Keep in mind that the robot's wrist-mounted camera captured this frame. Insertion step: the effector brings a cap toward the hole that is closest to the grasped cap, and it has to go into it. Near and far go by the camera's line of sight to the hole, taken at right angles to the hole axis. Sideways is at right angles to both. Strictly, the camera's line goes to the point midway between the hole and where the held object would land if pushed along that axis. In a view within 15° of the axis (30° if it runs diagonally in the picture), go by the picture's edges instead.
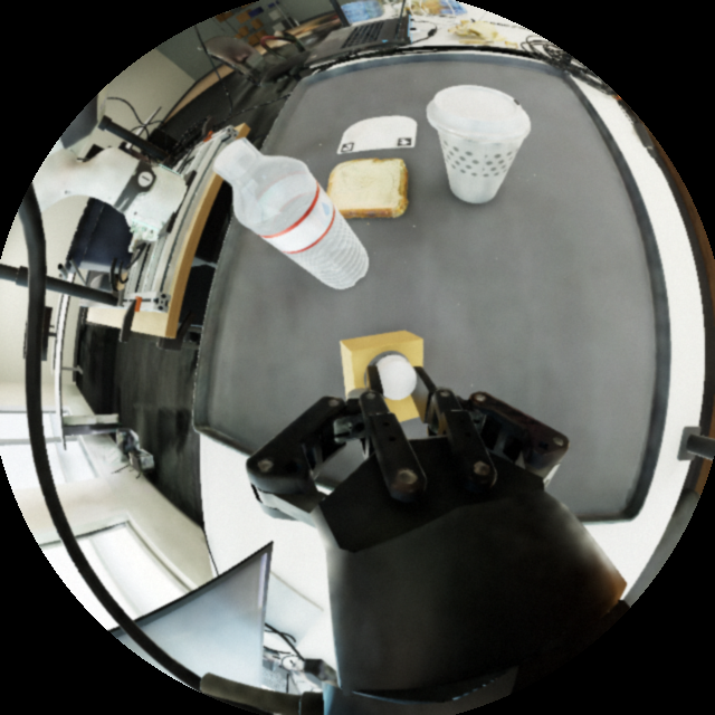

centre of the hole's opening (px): (388, 375)
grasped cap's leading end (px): (392, 374)
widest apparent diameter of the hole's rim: 43 px
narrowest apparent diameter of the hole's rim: 36 px
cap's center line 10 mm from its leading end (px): (395, 378)
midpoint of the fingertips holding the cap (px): (393, 378)
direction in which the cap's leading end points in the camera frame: [-0.05, -0.20, 0.98]
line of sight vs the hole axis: 33°
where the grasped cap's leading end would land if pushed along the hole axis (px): (384, 367)
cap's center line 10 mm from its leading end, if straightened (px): (399, 380)
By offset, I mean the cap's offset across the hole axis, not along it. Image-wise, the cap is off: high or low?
High
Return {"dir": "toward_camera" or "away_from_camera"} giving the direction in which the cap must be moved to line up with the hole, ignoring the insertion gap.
{"dir": "away_from_camera"}
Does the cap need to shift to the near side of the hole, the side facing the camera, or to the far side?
far
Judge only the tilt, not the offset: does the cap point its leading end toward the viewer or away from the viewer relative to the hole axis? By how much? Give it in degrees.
16° away
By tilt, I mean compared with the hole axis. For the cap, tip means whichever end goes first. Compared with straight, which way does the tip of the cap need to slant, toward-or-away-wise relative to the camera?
Toward the camera
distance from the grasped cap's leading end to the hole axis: 8 mm
